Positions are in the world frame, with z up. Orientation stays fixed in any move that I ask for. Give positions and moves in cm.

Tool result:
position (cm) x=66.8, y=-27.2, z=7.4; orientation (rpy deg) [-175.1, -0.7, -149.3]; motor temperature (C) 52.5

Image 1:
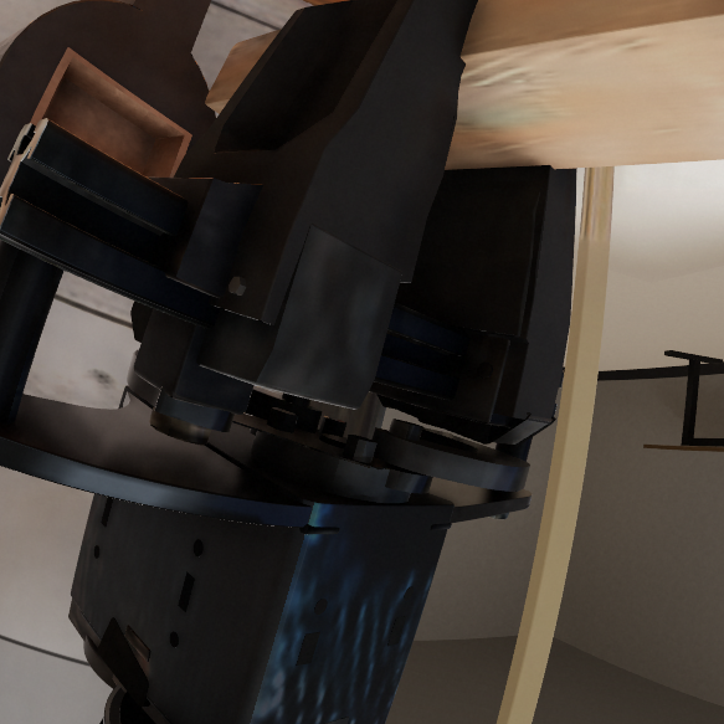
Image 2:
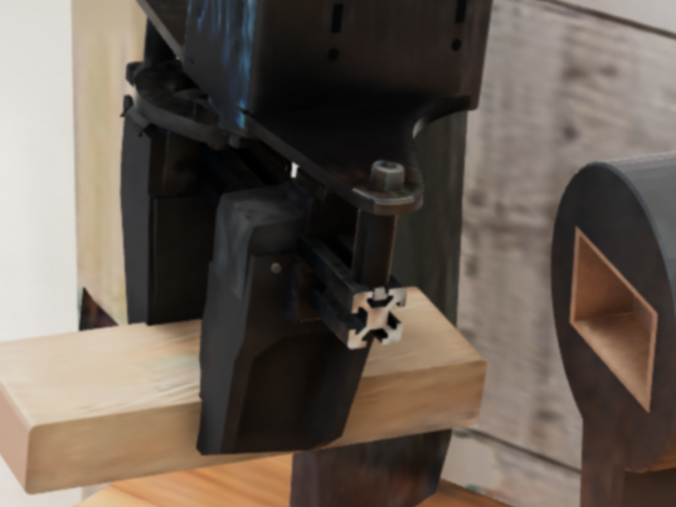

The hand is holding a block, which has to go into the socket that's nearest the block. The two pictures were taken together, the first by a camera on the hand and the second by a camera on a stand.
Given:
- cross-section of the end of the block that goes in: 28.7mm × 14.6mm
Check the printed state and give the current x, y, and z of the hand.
x=66.8, y=-27.2, z=7.4
